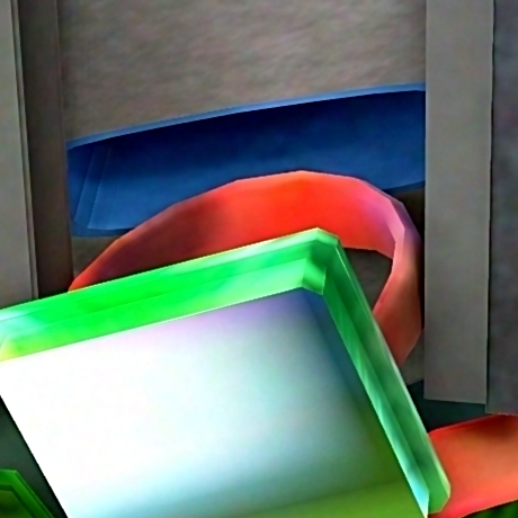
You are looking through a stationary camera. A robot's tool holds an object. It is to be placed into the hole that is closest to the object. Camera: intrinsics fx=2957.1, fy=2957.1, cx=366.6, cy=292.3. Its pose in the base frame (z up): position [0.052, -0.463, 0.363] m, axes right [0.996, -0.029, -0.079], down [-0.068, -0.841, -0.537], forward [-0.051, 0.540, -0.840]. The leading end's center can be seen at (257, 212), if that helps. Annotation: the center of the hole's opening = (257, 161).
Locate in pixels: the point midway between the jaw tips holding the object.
(244, 363)

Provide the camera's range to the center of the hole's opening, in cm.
37.7 cm

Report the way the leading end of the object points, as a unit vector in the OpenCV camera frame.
[0.08, -0.60, 0.80]

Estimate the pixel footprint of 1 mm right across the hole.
7.9

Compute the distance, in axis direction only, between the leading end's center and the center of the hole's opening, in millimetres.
2.3 mm

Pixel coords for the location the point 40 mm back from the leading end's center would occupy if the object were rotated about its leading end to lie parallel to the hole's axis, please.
(219, 412)

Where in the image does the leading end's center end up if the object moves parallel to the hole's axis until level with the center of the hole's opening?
(259, 201)

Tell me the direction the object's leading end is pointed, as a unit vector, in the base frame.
[0.08, 0.93, -0.36]

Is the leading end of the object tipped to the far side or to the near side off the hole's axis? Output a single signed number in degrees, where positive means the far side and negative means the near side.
1

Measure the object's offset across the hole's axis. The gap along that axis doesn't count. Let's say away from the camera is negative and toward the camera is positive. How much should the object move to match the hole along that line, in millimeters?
+6.2 mm

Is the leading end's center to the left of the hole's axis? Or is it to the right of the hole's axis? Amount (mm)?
right, 1.2 mm

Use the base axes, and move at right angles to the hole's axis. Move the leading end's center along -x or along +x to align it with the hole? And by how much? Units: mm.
+x, 0.4 mm
